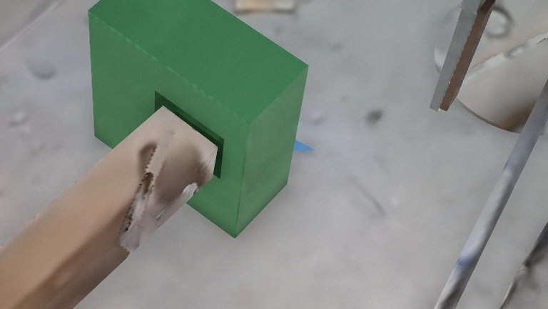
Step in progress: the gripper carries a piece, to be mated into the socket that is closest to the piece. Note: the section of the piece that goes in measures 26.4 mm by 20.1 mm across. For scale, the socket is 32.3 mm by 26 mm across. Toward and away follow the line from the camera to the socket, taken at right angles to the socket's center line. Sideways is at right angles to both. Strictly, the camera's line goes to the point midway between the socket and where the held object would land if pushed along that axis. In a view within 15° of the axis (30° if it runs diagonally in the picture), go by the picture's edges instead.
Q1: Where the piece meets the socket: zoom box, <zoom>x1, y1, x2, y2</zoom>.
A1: <zoom>0, 9, 300, 309</zoom>
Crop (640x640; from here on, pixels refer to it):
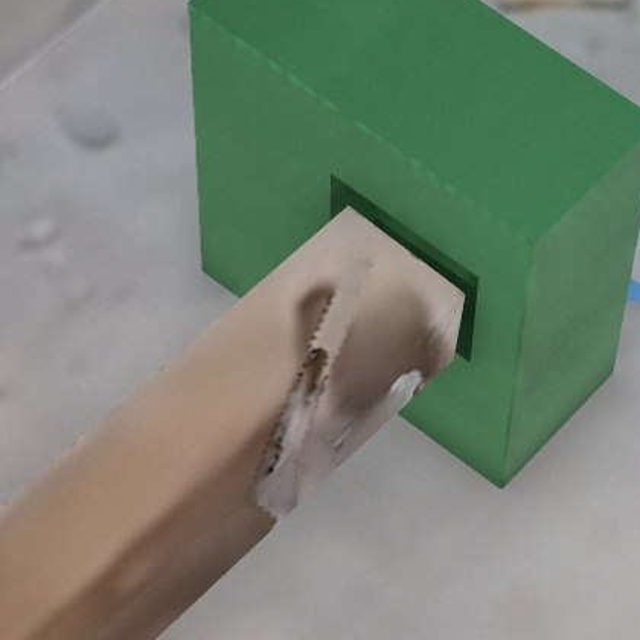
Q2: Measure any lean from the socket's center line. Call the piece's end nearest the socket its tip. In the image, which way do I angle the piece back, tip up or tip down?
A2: Tip up
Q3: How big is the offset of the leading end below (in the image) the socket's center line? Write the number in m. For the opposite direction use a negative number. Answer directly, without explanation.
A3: +0.0018
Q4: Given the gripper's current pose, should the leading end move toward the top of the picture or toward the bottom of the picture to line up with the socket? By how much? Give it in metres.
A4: 0.0018 m up
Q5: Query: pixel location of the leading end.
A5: x=403, y=281
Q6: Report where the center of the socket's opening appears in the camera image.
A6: x=401, y=269
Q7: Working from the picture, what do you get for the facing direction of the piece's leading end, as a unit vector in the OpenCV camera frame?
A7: [0.64, -0.58, 0.50]
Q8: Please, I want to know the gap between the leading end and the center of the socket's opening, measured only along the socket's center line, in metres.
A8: 0.0011
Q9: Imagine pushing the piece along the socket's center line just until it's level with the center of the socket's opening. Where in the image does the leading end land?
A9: x=407, y=277
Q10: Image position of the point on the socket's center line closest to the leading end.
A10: x=397, y=273
